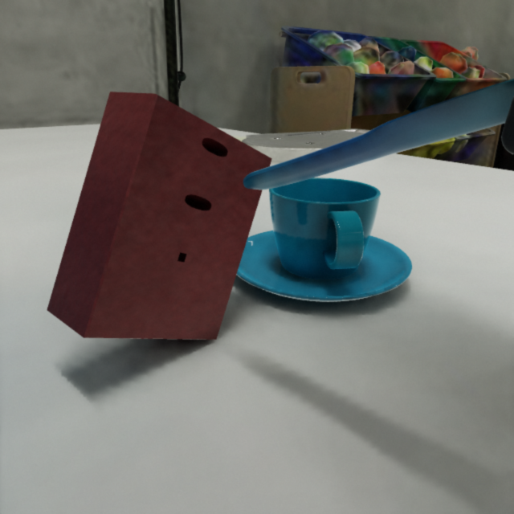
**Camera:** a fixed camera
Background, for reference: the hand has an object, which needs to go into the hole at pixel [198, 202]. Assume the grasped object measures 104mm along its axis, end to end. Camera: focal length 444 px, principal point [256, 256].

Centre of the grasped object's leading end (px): [247, 185]
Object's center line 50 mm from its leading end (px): [391, 140]
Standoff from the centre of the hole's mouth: 21.1 mm
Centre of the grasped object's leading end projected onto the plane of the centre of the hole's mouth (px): [203, 176]
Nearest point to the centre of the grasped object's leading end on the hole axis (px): [241, 214]
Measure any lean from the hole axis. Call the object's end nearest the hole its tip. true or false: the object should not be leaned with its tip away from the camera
true
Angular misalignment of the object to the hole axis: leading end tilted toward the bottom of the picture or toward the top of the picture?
Down
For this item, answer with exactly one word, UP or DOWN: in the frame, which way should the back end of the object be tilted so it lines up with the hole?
DOWN
